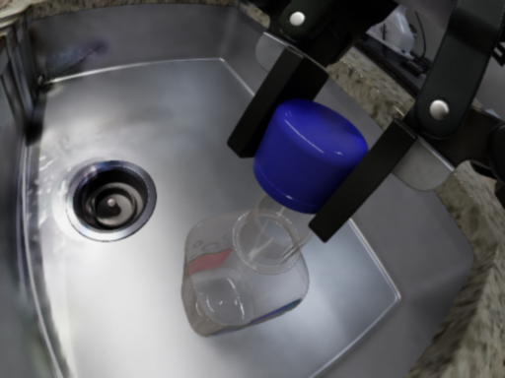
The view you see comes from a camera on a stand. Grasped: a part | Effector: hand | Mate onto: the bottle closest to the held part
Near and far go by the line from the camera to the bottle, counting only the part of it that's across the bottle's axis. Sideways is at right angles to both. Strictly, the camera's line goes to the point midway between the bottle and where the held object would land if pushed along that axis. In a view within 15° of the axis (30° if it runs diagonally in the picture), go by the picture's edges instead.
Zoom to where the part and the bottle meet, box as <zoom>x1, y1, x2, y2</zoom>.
<zoom>150, 90, 380, 320</zoom>
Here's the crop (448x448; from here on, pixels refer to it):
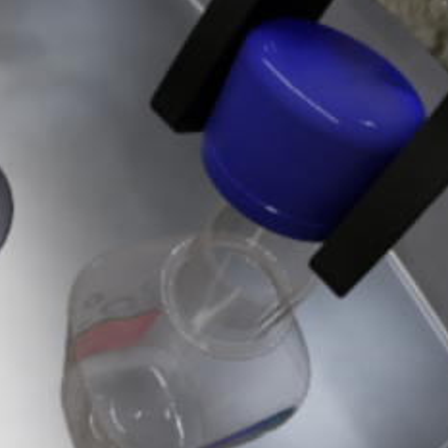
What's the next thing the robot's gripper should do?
Swing the part's top 6° towards the camera, pivoting on its leading end. Shift the part 5 mm right and 3 mm towards the camera. Then slide it straight on.
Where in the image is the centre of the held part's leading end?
[286, 169]
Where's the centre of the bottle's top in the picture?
[265, 245]
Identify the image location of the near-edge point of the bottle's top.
[232, 292]
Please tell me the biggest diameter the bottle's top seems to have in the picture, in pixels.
132
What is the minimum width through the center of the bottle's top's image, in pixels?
103
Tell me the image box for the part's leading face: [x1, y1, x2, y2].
[199, 109, 365, 243]
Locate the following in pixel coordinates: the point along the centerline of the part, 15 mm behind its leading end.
[326, 102]
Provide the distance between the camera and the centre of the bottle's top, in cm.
9.4 cm
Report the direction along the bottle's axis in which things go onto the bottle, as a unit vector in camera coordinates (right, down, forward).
[-0.27, 0.58, 0.77]
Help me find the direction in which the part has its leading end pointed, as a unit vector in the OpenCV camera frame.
[-0.30, 0.65, 0.69]
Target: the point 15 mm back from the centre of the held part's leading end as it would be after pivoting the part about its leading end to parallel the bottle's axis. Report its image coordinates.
[325, 108]
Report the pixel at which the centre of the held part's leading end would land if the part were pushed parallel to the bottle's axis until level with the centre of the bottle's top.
[253, 220]
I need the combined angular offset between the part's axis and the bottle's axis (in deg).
6
